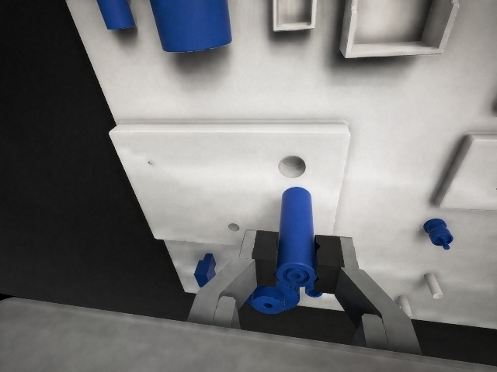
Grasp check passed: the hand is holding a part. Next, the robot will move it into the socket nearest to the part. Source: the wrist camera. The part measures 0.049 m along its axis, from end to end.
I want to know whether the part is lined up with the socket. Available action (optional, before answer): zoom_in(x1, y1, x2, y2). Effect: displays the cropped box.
zoom_in(170, 100, 370, 300)
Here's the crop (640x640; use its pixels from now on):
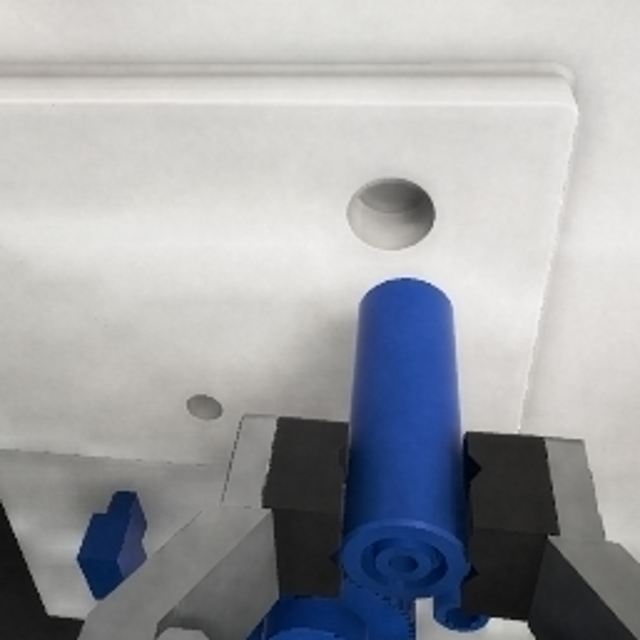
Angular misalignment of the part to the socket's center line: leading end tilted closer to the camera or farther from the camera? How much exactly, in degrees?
1° farther
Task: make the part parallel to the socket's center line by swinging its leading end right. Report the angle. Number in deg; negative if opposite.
0
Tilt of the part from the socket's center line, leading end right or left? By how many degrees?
0°
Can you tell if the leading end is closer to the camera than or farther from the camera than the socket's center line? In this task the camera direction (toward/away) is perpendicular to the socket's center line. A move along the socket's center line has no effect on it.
farther
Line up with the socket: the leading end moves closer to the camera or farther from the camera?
closer
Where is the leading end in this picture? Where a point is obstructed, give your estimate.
x=405, y=313
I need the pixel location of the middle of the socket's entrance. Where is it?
x=390, y=215
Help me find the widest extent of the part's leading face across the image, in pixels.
96
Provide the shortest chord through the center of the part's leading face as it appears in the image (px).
73
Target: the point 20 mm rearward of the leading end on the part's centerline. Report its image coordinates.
x=404, y=396
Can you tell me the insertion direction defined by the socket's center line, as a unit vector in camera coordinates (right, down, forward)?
[0.16, -0.61, 0.78]
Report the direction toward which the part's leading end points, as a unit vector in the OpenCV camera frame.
[0.16, -0.59, 0.79]
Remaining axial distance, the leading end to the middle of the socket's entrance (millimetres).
26 mm
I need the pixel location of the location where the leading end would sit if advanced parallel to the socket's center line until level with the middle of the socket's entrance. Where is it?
x=407, y=227
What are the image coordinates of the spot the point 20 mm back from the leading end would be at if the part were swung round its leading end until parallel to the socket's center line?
x=403, y=398
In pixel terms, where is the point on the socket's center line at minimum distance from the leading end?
x=386, y=301
